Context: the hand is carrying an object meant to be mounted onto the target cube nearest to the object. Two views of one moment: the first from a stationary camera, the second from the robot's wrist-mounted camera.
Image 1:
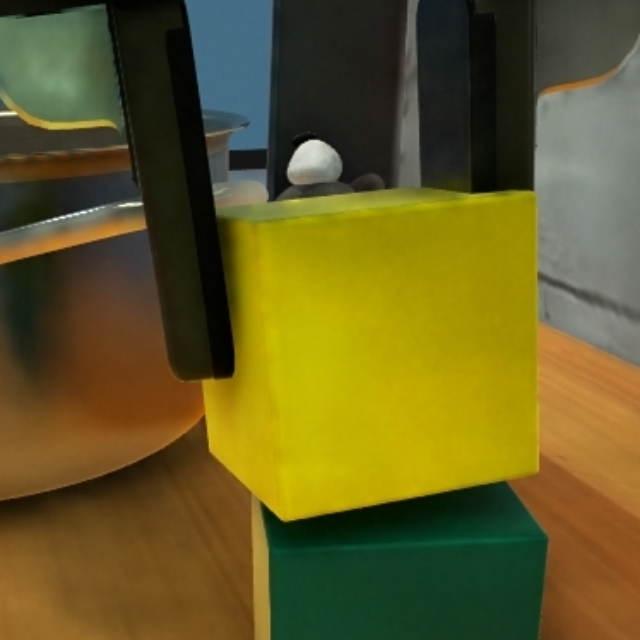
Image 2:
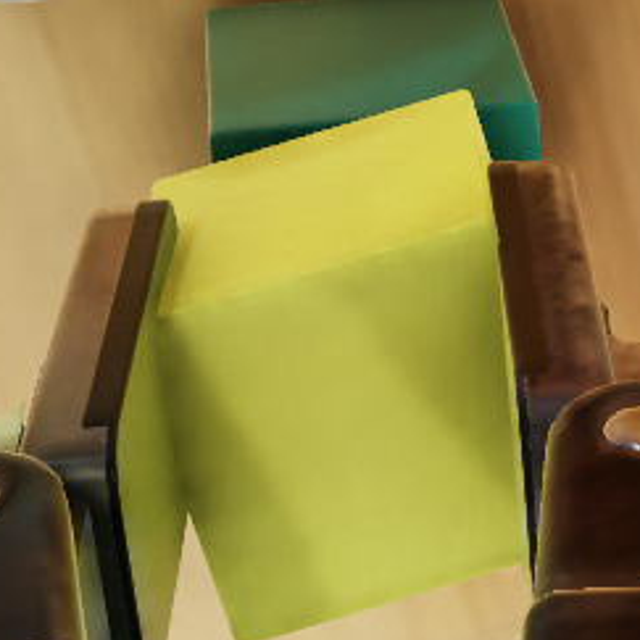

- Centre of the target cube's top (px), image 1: (385, 487)
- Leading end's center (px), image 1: (361, 463)
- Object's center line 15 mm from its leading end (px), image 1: (354, 334)
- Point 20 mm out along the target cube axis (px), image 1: (390, 317)
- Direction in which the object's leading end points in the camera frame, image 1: [0.09, 0.95, 0.31]
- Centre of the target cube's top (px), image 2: (384, 265)
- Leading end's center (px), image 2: (357, 277)
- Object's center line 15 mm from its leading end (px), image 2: (359, 354)
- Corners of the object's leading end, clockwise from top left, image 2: (150, 179), (468, 85), (556, 372), (250, 464)
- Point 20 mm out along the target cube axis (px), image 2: (406, 386)
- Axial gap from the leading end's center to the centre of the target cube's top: 2.8 mm
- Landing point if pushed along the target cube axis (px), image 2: (355, 262)
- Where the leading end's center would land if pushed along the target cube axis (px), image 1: (361, 486)

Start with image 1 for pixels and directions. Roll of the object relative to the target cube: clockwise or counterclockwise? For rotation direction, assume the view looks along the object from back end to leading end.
Counterclockwise

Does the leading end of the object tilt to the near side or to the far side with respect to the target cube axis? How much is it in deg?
5 degrees to the near side

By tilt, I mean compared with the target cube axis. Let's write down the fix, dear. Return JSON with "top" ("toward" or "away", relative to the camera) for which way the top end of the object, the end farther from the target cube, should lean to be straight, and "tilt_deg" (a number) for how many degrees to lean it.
{"top": "toward", "tilt_deg": 5}

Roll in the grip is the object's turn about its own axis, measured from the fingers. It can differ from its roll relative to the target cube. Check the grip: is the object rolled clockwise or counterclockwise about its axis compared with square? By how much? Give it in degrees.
11 degrees counterclockwise

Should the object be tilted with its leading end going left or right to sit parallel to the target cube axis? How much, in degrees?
4 degrees left

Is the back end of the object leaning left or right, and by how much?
Left, 4°

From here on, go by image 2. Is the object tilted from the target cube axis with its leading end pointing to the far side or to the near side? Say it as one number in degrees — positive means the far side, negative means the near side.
6

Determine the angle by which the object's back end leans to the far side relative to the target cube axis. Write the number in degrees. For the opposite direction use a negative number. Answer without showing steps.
-6
